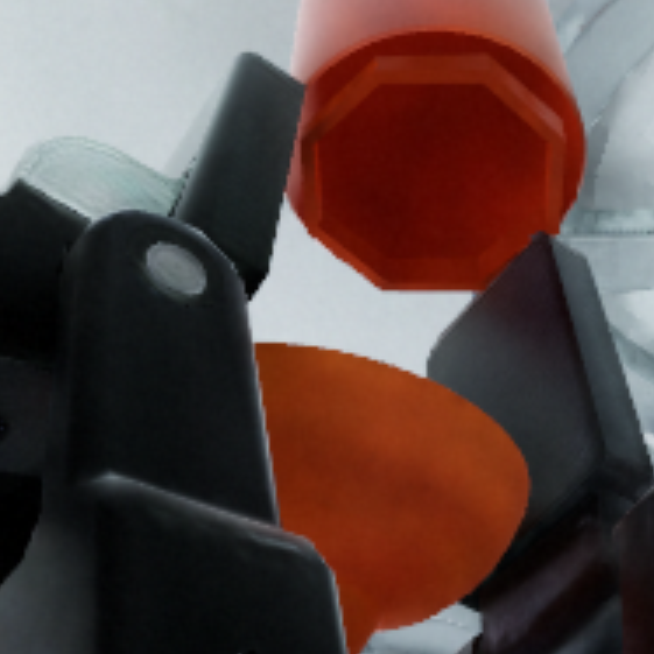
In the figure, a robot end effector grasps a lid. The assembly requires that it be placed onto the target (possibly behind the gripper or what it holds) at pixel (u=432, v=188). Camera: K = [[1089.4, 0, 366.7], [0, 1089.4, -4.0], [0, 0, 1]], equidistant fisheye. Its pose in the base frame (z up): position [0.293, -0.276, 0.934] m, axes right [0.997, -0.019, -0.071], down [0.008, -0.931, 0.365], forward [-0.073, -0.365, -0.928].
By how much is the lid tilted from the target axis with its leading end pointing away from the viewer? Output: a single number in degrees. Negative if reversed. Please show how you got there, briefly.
Leading end at (322, 464)
10 mm back along its center line: (296, 564)
If it were straight, that would be at (309, 552)
The difference has a component of 15.3 px away from the viewer
At about 7.57 px/mm, that's 15.3 / 7.57 = 2.0 mm
Its rear end leans asin(2.0 / 10) = 12° that way, so its leading end points toward the viewer
Final answer: -12

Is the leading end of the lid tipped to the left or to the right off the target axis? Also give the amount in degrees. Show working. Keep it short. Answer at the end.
Leading end at (322, 464)
10 mm back along its center line: (296, 564)
If it were straight, that would be at (309, 552)
The difference has a component of 12.8 px to the left
At about 12.69 px/mm, that's 12.8 / 12.69 = 1.0 mm
Its rear end leans asin(1.0 / 10) = 6° that way, so its leading end points to the right
Final answer: Right, 6 degrees

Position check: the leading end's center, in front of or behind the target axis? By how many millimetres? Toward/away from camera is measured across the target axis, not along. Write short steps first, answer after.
Leading end at (322, 464), target at (432, 188)
Gap along the axis ≈ 32.9 mm
Pushed straight on, it lands at (354, 249)
Its miss has a component of 68.6 px away from the viewer
Scale that way ≈ 7.73 px/mm
Offset = 68.6 / 7.73 = 8.9 mm
Final answer: Behind, 8.9 mm

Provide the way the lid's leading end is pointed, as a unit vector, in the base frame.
[0.12, 0.19, -0.97]

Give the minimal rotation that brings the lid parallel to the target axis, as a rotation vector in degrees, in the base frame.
[-11, 7, 0]

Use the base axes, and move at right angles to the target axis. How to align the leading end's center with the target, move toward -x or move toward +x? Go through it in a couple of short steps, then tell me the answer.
Move to the right ≈ 7.8 mm, along [1.00, -0.08, 0.00]
Move away from the viewer ≈ -8.9 mm, along [-0.08, -1.00, 0.00]
x: 7.8 × 1.0 + -8.9 × -0.08 = 8.5 mm
Final answer: +x

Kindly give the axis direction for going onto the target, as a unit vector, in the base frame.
[0.00, 0.00, -1.00]

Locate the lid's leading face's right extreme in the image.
(528, 498)

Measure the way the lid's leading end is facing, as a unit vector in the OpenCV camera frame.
[0.18, -0.53, 0.83]

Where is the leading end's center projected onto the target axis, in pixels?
(424, 399)

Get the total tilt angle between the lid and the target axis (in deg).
13 degrees
